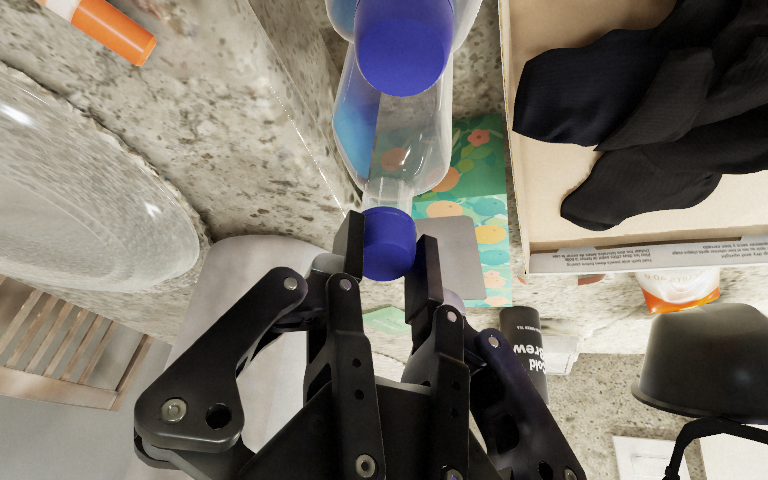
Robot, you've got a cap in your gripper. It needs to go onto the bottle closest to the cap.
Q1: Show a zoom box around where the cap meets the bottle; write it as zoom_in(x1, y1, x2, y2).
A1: zoom_in(340, 180, 450, 290)
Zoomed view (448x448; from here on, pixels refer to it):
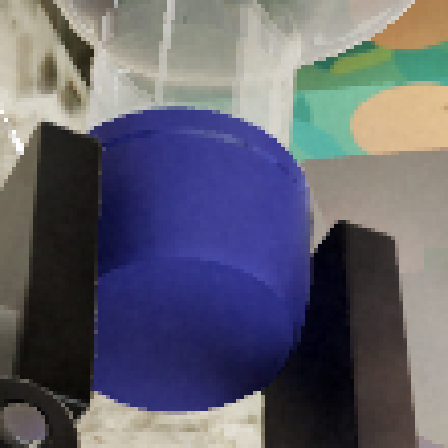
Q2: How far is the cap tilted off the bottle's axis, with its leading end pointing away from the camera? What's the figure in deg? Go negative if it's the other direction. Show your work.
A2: If it were straight, the cap would be seen about 58° from end-on
It's seen about 42° from end-on
Its back end leans 58 - 42 = 16° toward the camera, so its leading end points away from the camera
So: +16
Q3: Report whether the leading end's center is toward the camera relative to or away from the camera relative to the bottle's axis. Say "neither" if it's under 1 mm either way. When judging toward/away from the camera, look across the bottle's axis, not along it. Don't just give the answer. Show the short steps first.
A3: Leading end at [176, 205], bottle at [181, 164]
Gap along the axis ≈ 7.4 mm
Pushed straight on, it lands at [182, 154]
Its miss has a component of 10.4 px toward the camera
Scale that way ≈ 4.63 px/mm
Offset = 10.4 / 4.63 = 2.2 mm
So: Toward
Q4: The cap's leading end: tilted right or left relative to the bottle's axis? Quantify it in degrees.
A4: Left, 5°
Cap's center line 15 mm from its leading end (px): [176, 296]
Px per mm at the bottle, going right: 8.2
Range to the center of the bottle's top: 19.5 cm
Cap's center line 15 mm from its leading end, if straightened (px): [163, 316]
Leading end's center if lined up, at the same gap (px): [175, 215]
